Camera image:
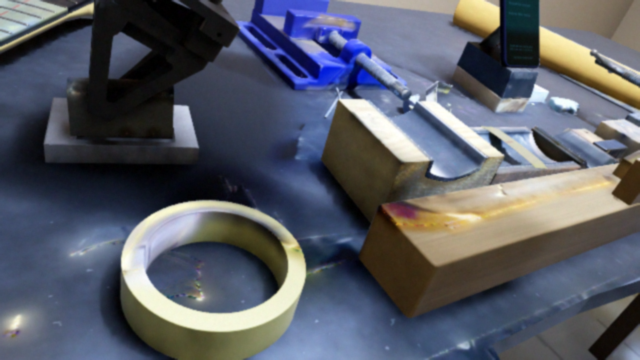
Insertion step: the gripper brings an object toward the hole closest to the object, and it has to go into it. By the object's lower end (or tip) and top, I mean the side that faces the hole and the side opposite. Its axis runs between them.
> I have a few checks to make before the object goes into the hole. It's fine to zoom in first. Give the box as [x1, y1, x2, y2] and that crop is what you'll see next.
[10, 20, 220, 230]
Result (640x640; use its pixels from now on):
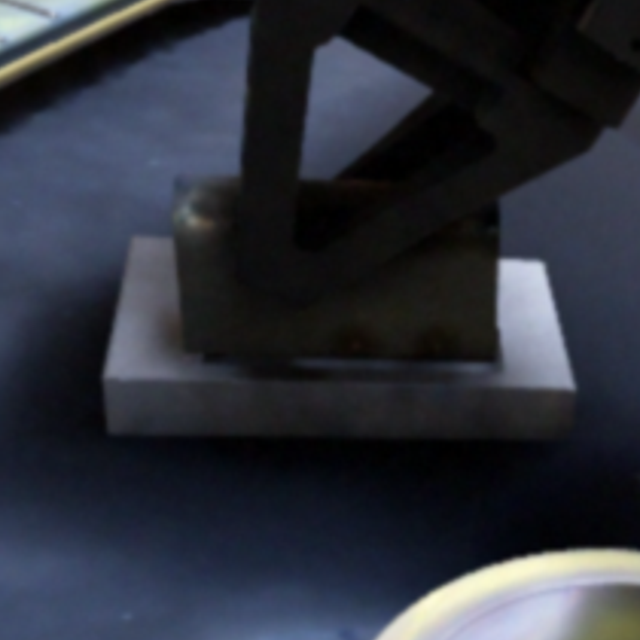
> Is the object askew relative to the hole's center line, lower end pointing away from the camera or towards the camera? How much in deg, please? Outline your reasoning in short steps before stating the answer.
If it were straight, the object would be seen about 60° from end-on
It's seen about 63° from end-on
Its top leans 63 - 60 = 3° away from the camera, so its lower end points towards the camera
Answer: towards, 3°
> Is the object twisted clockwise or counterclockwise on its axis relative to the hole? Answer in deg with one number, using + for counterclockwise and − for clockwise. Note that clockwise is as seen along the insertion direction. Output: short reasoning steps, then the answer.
Across its lower end, its midline runs from [188, 333] to [493, 336]
Matched to the hole, that would run from [188, 332] to [493, 337]
So it's rolled about 0°
Answer: 0
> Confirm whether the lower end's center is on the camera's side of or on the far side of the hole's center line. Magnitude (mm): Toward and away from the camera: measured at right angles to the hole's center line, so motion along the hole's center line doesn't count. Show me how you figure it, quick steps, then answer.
Lower end at [347, 335], hole at [355, 344]
Gap along the axis ≈ 3.2 mm
Pushed straight in, it lands at [346, 347]
Its miss has a component of 3.8 px towards the camera
Scale that way ≈ 2.27 px/mm
Offset = 3.8 / 2.27 = 1.7 mm
Answer: camera's side, 1.7 mm
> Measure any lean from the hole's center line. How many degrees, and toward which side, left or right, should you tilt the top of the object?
2 degrees, right
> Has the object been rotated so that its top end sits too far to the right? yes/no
no
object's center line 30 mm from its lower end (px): [343, 209]
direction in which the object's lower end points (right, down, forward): [-0.19, 0.84, 0.50]
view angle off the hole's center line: 59°
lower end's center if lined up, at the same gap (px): [355, 331]
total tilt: 4°
